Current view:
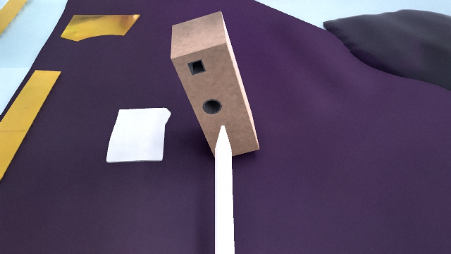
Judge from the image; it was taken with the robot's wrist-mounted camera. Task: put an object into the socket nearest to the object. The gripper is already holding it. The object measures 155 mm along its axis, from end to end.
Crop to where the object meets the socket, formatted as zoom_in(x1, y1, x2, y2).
zoom_in(170, 50, 290, 170)
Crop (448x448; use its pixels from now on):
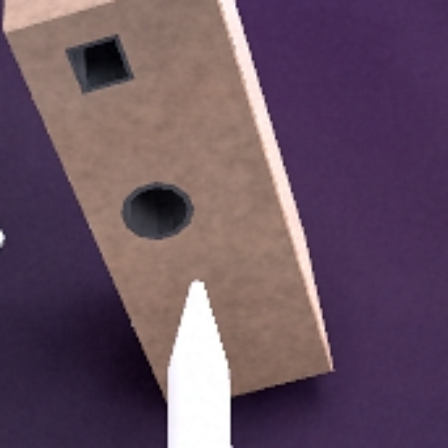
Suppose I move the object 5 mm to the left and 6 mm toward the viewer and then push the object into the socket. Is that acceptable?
No. That move goes the wrong way. Tilt the object's back end 5 deg to the right and 13 deg toward the viewer, pivoting on its leading end. Move the object 5 mm to the left and 6 mm away from the viewer. Then slide it straight in.
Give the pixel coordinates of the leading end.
(197, 282)
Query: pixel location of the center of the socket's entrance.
(157, 211)
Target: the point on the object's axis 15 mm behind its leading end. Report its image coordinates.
(198, 368)
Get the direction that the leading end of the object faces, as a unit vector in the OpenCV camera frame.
[-0.02, -0.82, 0.58]
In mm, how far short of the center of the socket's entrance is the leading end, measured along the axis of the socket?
25 mm
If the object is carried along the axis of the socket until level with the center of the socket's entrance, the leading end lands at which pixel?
(184, 179)
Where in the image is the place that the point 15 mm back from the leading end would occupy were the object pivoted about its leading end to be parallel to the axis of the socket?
(205, 353)
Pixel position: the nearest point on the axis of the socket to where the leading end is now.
(167, 315)
